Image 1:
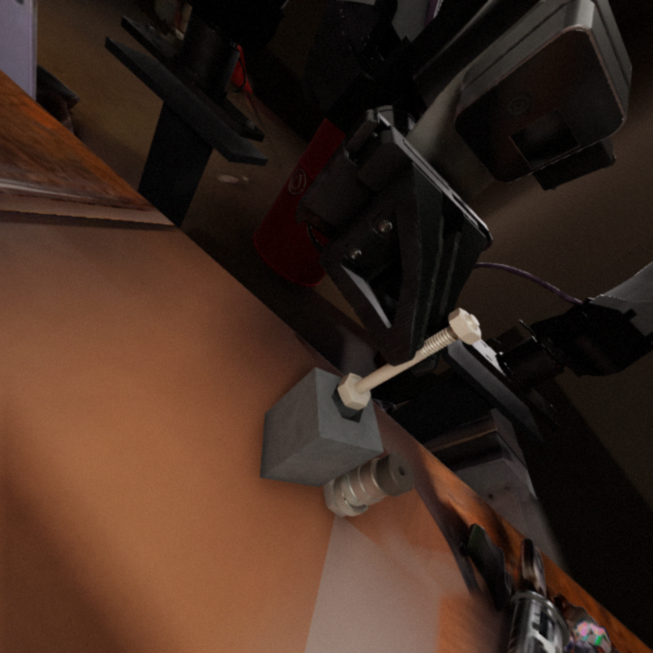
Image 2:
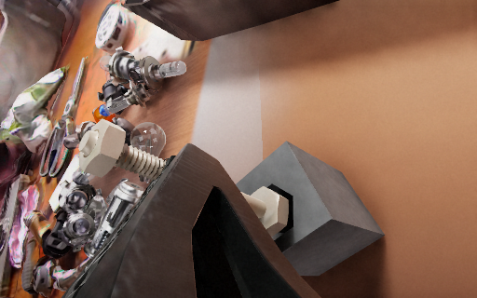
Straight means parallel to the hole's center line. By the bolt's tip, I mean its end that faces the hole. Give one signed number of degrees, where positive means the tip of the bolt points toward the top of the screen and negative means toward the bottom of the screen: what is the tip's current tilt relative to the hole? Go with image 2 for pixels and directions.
-4.8
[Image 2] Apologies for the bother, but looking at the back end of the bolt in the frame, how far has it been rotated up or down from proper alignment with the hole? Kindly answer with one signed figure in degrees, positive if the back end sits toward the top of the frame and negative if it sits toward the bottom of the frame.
+4.8°
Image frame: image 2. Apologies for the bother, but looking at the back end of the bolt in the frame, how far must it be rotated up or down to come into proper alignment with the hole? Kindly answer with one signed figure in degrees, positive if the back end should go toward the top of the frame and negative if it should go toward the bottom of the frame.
-4.8°
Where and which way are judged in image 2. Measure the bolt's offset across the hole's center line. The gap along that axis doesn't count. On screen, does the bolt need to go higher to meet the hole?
Yes
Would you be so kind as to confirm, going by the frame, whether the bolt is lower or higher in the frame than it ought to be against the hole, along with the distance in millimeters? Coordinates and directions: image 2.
Lower, 0.8 mm
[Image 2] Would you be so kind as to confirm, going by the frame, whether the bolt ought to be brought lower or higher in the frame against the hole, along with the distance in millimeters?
Higher, 0.8 mm
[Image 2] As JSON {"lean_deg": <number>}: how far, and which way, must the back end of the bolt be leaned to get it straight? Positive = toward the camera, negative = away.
{"lean_deg": 4.3}
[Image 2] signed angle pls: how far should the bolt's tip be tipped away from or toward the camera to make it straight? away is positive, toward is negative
+4.3°
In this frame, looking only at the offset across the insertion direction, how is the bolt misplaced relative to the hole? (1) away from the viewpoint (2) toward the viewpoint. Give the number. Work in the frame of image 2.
2
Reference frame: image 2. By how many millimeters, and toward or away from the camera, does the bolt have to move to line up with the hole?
2.8 mm away from the camera.
